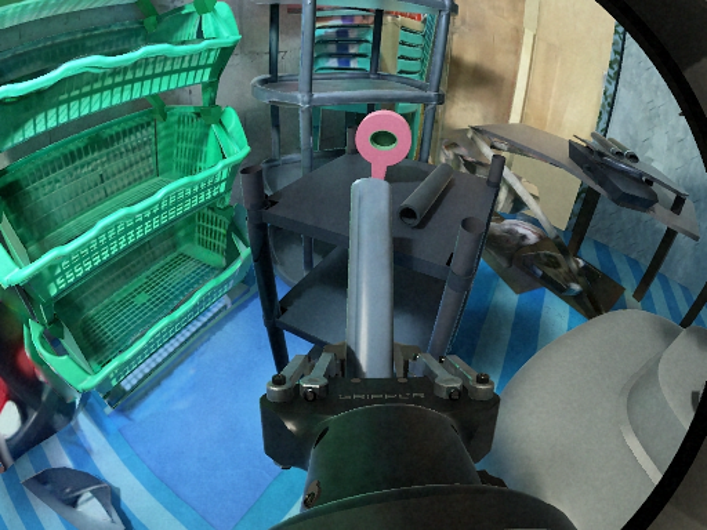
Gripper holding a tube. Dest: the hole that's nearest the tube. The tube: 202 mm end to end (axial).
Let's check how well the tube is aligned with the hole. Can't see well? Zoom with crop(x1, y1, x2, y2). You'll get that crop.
crop(200, 100, 450, 350)
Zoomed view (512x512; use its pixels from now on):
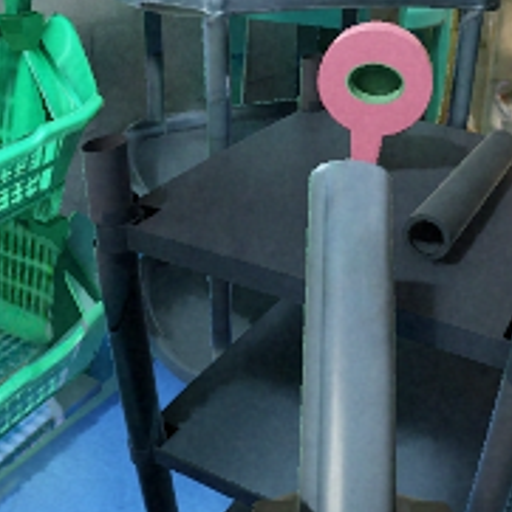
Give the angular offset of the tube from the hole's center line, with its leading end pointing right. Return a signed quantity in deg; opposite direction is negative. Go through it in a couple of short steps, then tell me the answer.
Leading end at [350, 177]
50 mm back along its center line: [350, 282]
If it were straight, that would be at [336, 231]
The difference has a component of 13.0 px right
At about 2.75 px/mm, that's 13.0 / 2.75 = 4.7 mm
Its tail end leans asin(4.7 / 50) = 5° that way, so its leading end points left
Answer: -5
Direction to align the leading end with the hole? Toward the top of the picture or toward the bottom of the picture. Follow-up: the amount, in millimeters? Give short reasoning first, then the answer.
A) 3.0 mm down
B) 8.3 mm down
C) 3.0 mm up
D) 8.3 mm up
Leading end at [350, 177], hole at [375, 83]
Gap along the axis ≈ 169.2 mm
Pushed straight in, it lands at [375, 79]
Its miss has a component of 4.5 px toward the top of the picture
Scale that way ≈ 1.48 px/mm
Offset = 4.5 / 1.48 = 3.0 mm
Answer: A
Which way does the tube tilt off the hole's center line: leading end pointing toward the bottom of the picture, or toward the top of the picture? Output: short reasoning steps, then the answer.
Leading end at [350, 177]
50 mm back along its center line: [350, 282]
If it were straight, that would be at [336, 231]
The difference has a component of 58.8 px toward the bottom of the picture
At about 2.39 px/mm, that's 58.8 / 2.39 = 24.6 mm
Its tail end leans asin(24.6 / 50) = 29° that way, so its leading end points toward the top of the picture
Answer: Up
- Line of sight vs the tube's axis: 52°
